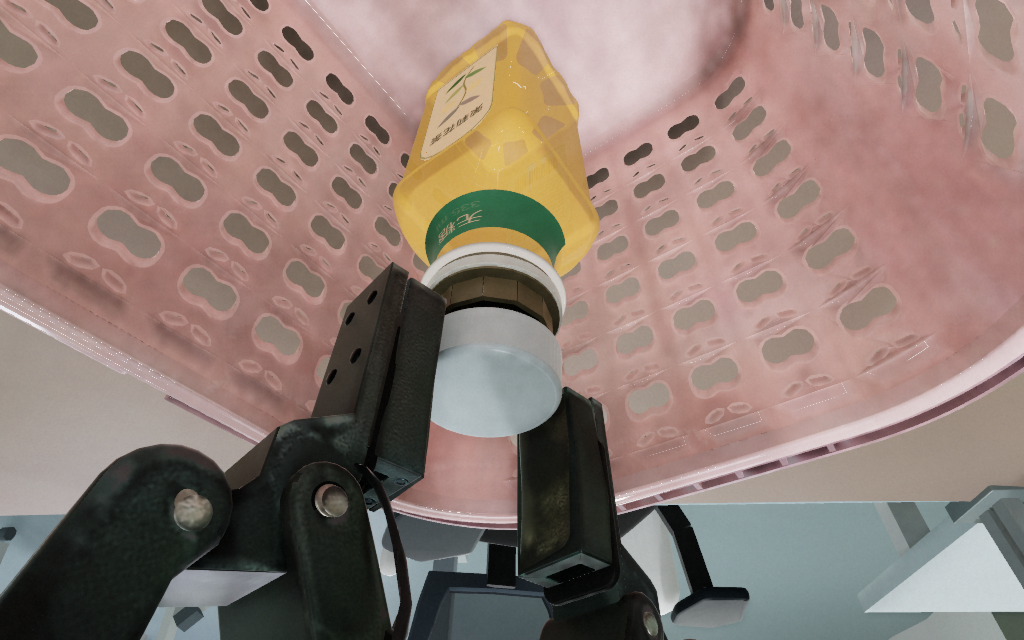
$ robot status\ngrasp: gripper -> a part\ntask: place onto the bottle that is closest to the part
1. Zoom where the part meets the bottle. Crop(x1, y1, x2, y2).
crop(370, 200, 630, 460)
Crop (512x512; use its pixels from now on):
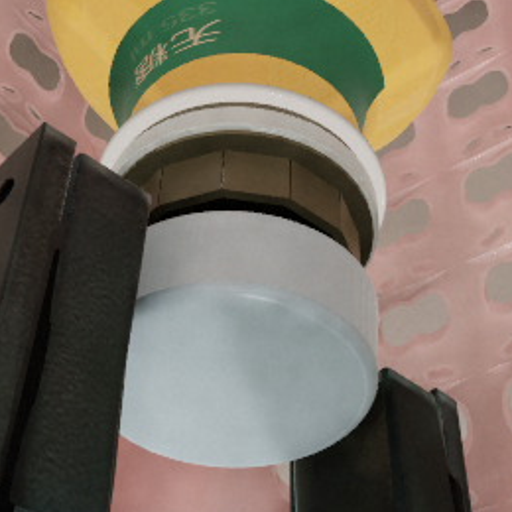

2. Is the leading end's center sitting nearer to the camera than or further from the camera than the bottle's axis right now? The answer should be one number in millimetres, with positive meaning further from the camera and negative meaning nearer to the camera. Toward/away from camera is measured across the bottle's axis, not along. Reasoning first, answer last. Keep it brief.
Leading end at (233, 312), bottle at (236, 280)
Gap along the axis ≈ 3.1 mm
Pushed straight on, it lands at (234, 295)
Its miss has a component of 15.3 px further from the camera
Scale that way ≈ 4.94 px/mm
Offset = 15.3 / 4.94 = 3.1 mm
Answer: +3.1

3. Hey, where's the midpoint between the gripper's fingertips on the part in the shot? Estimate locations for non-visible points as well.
(229, 304)
